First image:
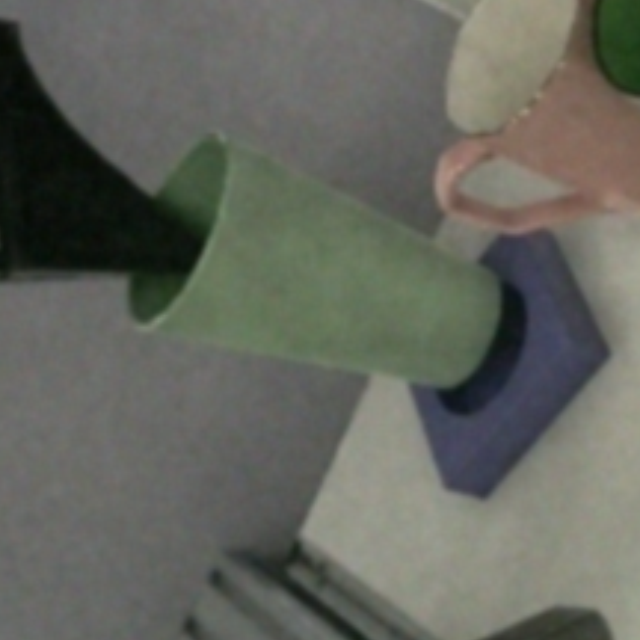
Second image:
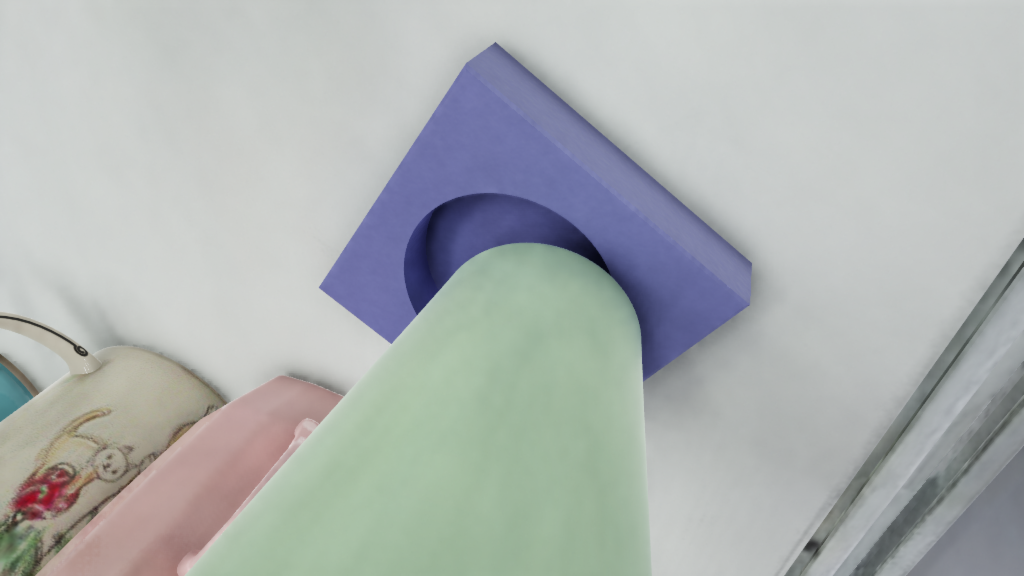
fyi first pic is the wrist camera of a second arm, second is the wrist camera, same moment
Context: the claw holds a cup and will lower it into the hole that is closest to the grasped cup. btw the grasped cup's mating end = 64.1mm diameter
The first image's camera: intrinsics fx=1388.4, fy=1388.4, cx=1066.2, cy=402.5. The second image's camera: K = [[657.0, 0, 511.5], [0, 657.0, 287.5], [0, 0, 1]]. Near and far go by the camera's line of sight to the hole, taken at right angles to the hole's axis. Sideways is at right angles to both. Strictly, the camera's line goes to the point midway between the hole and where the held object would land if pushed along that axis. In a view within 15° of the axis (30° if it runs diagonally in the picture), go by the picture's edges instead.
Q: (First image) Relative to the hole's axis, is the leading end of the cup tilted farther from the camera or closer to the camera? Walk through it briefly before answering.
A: If it were straight, the cup would be seen about 60° from end-on
It's seen about 64° from end-on
Its back end leans 64 - 60 = 4° farther from the camera, so its leading end points closer to the camera
Answer: Closer
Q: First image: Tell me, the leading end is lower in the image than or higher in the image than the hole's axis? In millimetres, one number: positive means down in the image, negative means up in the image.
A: -6.2
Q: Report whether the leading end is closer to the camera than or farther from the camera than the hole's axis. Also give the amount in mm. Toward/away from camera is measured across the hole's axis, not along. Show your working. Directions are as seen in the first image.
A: The first image: leading end at [466, 328], hole at [480, 347]
The second image: leading end at [539, 328], hole at [505, 295]
Let g be the gap along the axis, d the offset away from the first image's camera, and s the offset downward in the first image
s ≈ -6.2 mm
In the first image it looks 9.0 mm out along the axis: 0.86 g + 0.51 d = 9.0
In the second image it looks 13.8 mm across the axis (right is positive): 0.94 d - 0.33 s = 13.8
Solving: g = 3.0 mm, d = 12.5 mm
Answer: 12.5 mm farther
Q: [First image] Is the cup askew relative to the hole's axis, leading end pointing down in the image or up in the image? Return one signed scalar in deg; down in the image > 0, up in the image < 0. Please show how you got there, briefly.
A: Leading end at [466, 328]
50 mm back along its center line: [365, 293]
If it were straight, that would be at [369, 292]
The difference has a component of 2.2 px down in the image
At about 2.22 px/mm, that's 2.2 / 2.22 = 1.0 mm
Its back end leans asin(1.0 / 50) = 1° that way, so its leading end points up in the image
Answer: -1
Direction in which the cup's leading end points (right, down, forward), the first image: [0.59, 0.28, 0.75]
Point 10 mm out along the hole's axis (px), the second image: [494, 314]
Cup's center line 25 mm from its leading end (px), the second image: [519, 381]
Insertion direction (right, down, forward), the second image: [0.31, -0.53, 0.79]
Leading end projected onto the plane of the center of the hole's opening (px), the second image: [542, 322]
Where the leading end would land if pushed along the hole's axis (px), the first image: [471, 331]
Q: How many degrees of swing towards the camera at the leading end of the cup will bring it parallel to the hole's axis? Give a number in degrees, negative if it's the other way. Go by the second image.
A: 2
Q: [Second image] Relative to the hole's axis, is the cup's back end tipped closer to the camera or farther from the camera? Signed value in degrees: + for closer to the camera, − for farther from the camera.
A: 2
